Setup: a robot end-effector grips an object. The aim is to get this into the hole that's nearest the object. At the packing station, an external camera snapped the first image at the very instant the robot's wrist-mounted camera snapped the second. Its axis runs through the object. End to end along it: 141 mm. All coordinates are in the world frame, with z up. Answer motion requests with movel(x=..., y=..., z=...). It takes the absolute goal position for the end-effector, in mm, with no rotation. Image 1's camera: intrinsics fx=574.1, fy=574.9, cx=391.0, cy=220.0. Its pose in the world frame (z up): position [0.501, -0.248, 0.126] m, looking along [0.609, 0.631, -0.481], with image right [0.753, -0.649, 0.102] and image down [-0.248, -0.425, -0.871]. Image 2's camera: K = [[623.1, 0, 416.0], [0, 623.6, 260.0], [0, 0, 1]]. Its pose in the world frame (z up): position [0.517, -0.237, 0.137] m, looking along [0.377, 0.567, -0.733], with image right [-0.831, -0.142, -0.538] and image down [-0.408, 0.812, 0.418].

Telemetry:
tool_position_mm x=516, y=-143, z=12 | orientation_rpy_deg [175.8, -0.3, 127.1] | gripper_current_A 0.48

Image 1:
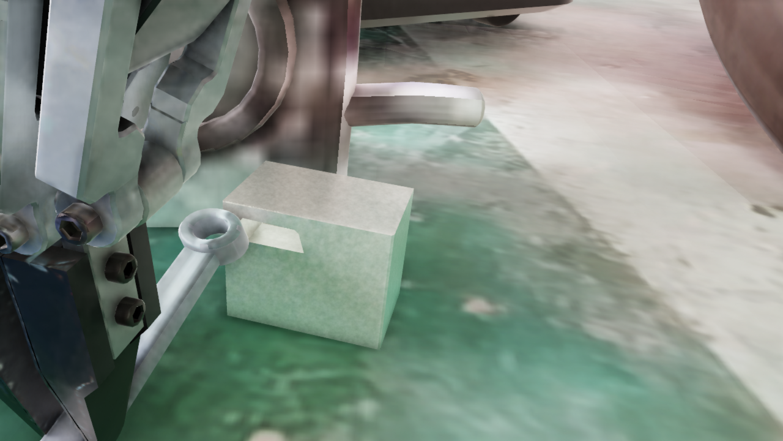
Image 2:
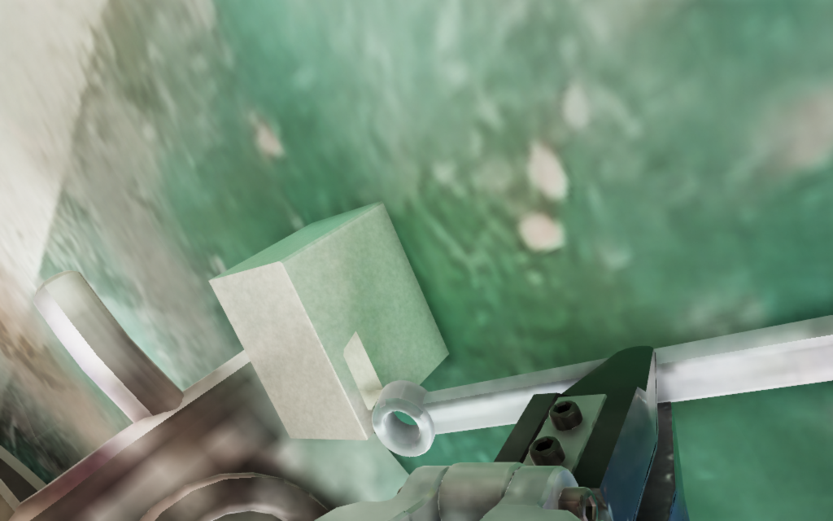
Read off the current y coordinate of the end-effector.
-143

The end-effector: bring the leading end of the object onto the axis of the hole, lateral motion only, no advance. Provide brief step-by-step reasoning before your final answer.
Now at x=516, y=-143, z=12
Move by x=9, y=-11, z=-5
x: 516 + 9 = 525
y: -143 - 11 = -154
z: 12 - 5 = 7
=> movel(x=525, y=-154, z=7)
